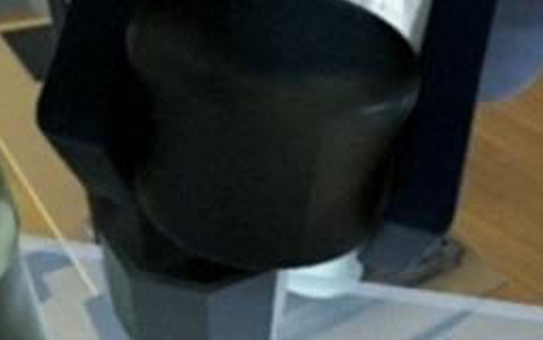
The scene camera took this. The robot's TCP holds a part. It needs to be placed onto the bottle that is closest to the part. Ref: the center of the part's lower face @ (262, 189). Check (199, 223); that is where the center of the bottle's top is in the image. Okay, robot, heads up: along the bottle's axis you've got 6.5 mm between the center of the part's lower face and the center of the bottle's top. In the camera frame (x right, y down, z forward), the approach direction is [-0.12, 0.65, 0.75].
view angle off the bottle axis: 50 degrees
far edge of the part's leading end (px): (260, 122)
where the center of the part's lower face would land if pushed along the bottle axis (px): (259, 228)
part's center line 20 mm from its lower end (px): (284, 30)
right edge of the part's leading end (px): (379, 201)
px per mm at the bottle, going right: 7.6
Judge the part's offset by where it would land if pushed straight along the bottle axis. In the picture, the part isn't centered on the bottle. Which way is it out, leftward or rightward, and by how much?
Rightward, 8 mm
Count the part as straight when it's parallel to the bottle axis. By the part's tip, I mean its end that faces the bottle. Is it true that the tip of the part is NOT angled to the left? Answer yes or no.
no
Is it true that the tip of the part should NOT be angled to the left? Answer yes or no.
yes
